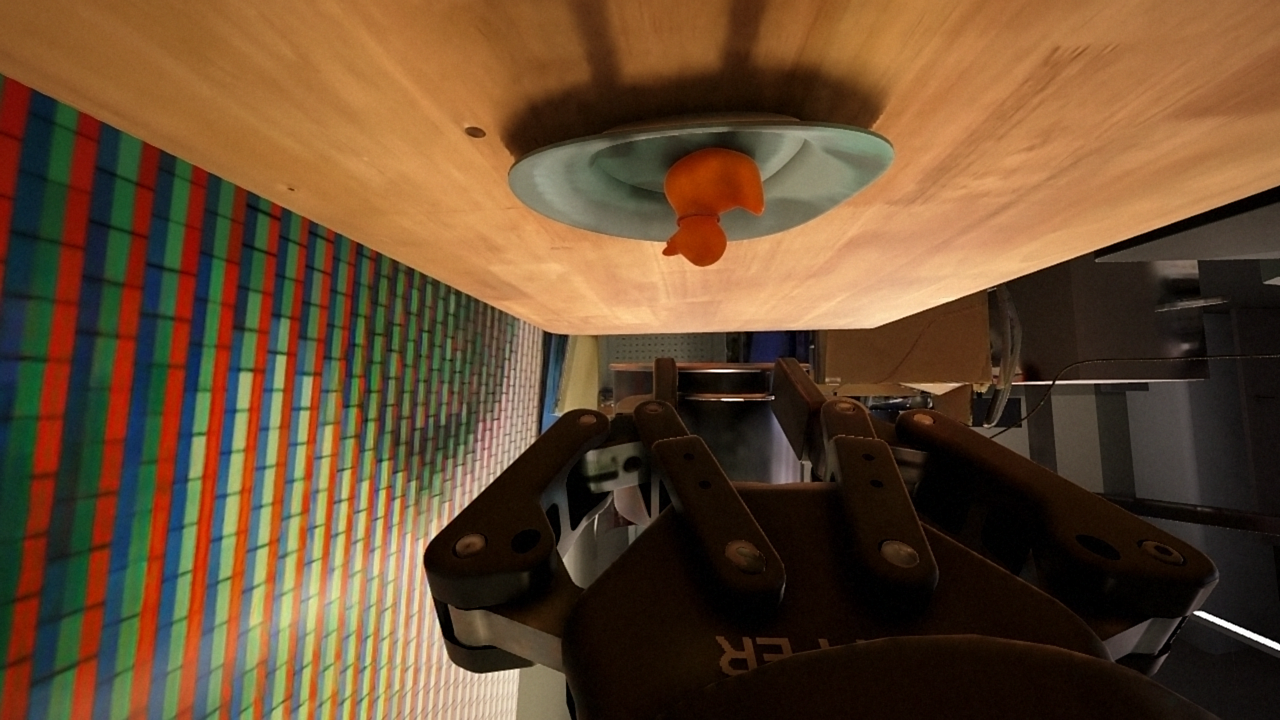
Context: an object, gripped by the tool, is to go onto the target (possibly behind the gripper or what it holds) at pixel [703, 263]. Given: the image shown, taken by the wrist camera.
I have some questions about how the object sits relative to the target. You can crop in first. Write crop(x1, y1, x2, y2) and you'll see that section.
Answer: crop(570, 200, 920, 550)
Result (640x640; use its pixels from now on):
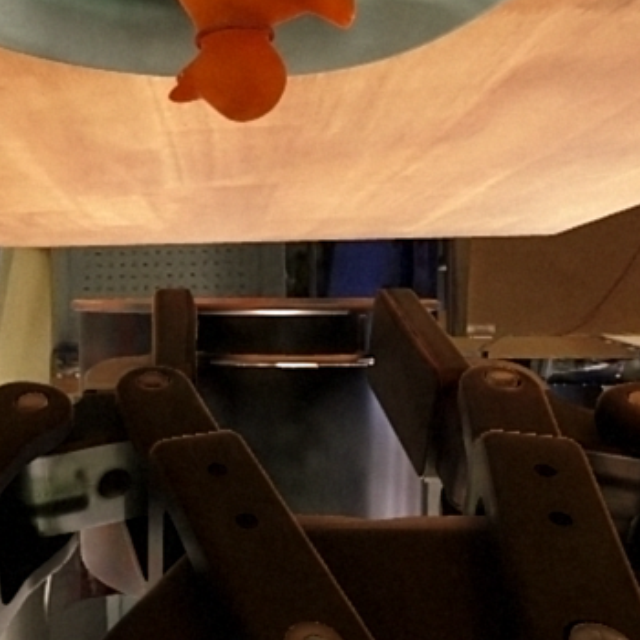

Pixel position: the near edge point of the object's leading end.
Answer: [248, 302]

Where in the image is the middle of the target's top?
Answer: [244, 116]

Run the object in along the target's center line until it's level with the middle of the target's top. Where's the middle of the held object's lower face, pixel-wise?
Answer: [244, 117]

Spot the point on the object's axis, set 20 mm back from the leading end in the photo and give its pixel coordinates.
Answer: [249, 374]

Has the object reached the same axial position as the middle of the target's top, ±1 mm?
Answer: no

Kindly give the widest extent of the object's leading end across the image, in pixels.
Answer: 370 px

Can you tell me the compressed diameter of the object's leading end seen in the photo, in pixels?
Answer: 7 px

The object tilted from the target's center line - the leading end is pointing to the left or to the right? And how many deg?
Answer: right, 1°

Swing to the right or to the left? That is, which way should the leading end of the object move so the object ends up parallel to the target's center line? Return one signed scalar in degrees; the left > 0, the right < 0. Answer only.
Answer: 1

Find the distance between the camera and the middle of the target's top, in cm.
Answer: 22.9 cm

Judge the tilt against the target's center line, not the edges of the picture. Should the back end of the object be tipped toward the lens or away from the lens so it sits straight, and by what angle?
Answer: Toward the lens, 5°

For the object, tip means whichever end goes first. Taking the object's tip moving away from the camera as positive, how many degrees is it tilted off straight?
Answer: -5°

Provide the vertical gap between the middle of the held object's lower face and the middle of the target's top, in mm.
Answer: 49.6 mm

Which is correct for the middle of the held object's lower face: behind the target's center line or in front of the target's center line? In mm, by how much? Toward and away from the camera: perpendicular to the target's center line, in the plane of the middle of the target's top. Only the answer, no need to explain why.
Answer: behind, 1.5 mm

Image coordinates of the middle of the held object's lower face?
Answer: [248, 299]

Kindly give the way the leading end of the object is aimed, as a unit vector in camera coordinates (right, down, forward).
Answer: [-0.01, -1.00, 0.00]

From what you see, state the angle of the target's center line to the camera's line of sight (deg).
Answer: 74°

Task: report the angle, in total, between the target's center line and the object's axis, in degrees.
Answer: 5°
